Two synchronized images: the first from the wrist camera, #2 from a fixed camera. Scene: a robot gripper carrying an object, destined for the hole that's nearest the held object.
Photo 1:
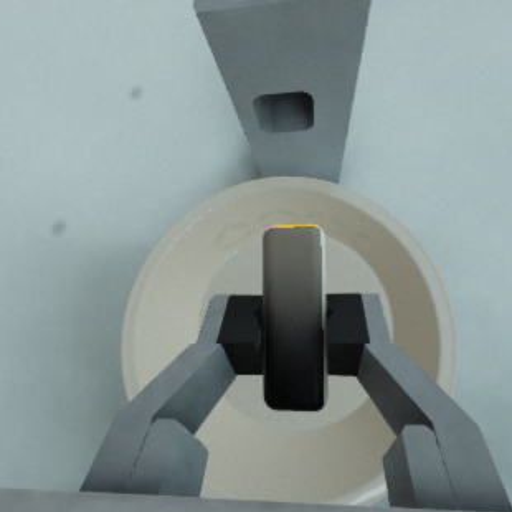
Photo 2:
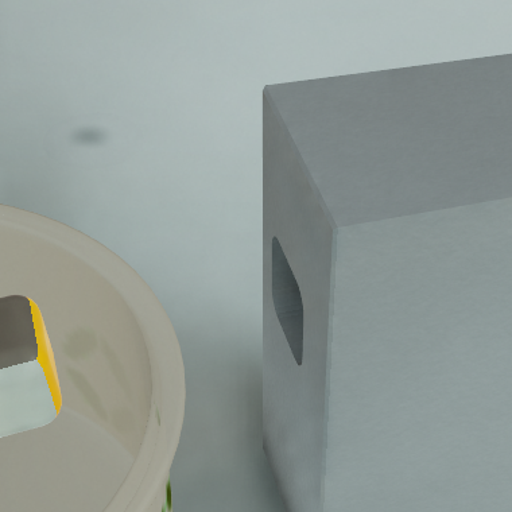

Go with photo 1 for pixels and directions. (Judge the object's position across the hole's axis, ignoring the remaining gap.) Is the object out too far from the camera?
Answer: No
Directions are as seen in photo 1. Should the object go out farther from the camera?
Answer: Yes
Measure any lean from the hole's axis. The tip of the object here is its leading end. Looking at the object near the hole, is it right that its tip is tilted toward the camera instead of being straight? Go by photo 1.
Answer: Yes
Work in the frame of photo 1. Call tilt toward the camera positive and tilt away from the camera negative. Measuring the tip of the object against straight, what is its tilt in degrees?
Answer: +5.6°
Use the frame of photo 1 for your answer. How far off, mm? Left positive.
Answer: -2.5 mm
